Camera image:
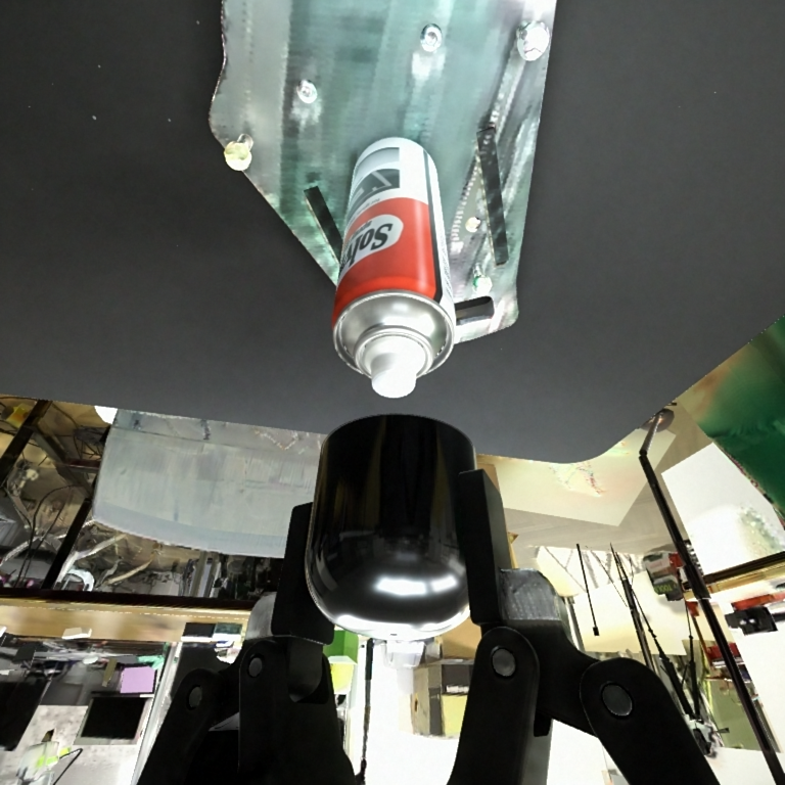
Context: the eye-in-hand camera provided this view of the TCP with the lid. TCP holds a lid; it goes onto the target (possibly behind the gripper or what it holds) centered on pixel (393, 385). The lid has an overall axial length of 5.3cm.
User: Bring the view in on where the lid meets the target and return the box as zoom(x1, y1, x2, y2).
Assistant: zoom(240, 260, 590, 610)
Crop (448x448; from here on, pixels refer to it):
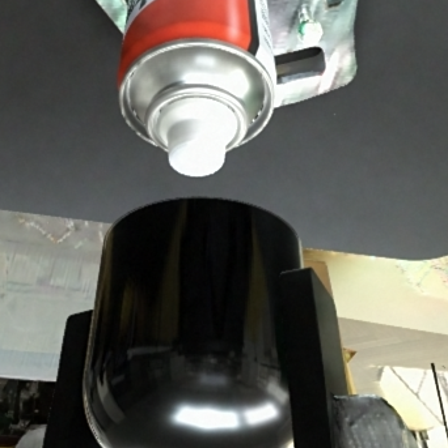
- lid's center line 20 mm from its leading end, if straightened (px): (202, 326)
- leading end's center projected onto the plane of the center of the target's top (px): (202, 170)
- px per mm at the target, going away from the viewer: 2.1
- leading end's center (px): (202, 253)
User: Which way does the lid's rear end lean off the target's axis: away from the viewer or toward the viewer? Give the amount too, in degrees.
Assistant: 1° toward
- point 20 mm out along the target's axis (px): (195, 218)
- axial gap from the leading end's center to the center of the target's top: 28.4 mm
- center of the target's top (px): (196, 161)
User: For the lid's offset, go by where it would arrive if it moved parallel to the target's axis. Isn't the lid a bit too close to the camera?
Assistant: No
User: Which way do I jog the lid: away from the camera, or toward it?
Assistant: toward
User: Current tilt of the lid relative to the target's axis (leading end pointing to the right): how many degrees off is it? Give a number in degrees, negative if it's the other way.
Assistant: 1
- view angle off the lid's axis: 60°
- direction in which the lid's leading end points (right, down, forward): [0.03, -0.77, 0.63]
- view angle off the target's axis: 51°
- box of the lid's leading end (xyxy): [103, 195, 301, 296]
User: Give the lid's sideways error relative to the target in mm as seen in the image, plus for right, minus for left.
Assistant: +1.8 mm
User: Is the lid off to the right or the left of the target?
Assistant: It's off to the right.
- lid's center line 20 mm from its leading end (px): (200, 325)
